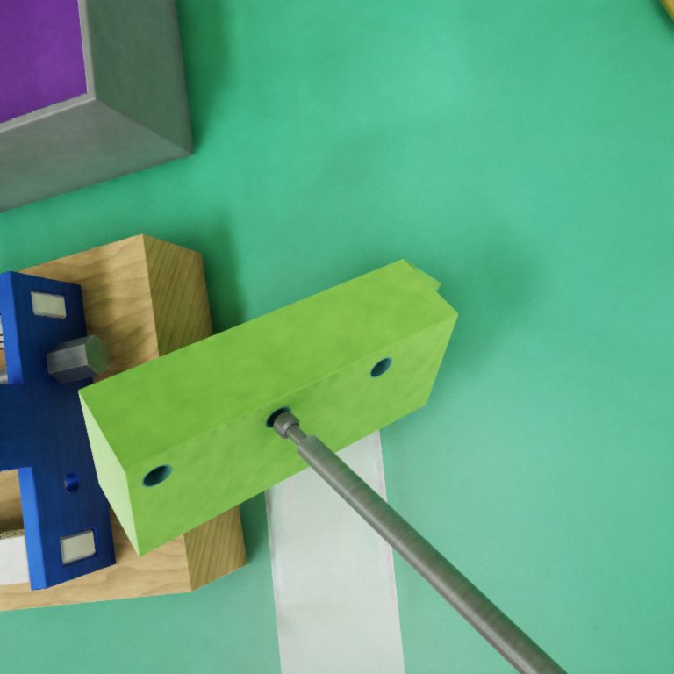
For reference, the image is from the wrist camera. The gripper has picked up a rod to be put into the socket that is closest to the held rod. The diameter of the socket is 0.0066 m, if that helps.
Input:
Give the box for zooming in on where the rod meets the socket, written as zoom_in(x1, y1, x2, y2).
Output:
zoom_in(220, 390, 370, 540)
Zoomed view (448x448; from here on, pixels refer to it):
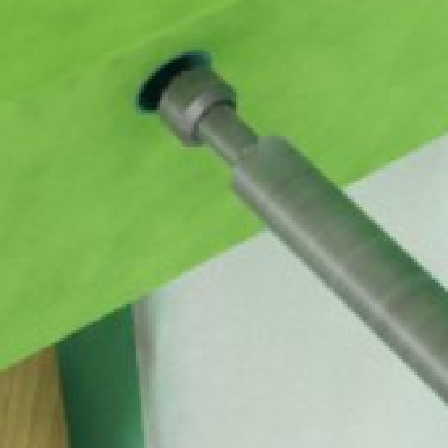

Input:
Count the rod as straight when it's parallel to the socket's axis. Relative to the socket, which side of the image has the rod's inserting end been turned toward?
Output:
Left

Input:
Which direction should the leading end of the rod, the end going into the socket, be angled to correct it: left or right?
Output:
right

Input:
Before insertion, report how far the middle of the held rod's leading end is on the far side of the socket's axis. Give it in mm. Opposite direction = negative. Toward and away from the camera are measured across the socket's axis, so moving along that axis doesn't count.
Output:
-1.8

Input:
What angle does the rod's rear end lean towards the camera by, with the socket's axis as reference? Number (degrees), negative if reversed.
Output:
+7.1
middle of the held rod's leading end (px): [182, 91]
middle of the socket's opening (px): [173, 82]
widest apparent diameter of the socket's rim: 81 px
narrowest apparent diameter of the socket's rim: 37 px
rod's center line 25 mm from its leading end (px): [382, 284]
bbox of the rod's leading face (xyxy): [151, 60, 211, 121]
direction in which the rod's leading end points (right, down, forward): [-0.64, -0.51, 0.58]
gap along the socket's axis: 2.0 mm
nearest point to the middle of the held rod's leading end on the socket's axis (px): [186, 99]
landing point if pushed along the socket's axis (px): [168, 73]
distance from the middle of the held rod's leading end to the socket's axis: 1.8 mm
